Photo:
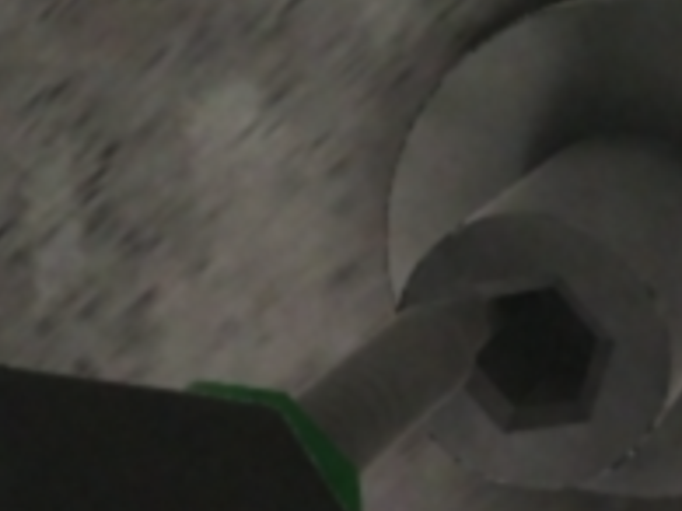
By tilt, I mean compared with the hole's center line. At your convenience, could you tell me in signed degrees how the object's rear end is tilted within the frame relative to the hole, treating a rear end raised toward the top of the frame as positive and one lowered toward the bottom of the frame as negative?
-9°

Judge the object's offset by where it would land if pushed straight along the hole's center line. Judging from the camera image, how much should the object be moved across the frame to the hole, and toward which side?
3 mm toward the right

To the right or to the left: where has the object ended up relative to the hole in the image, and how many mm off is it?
To the left, 3 mm

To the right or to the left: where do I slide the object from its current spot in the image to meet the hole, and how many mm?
To the right, 3 mm

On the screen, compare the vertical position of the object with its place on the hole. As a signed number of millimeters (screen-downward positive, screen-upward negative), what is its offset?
-4 mm

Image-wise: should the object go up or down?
Down

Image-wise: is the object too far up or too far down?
Too far up

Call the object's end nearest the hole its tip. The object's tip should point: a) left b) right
a

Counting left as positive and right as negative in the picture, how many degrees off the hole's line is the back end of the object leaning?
9°

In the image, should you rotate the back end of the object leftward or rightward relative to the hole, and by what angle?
Rightward, 9°
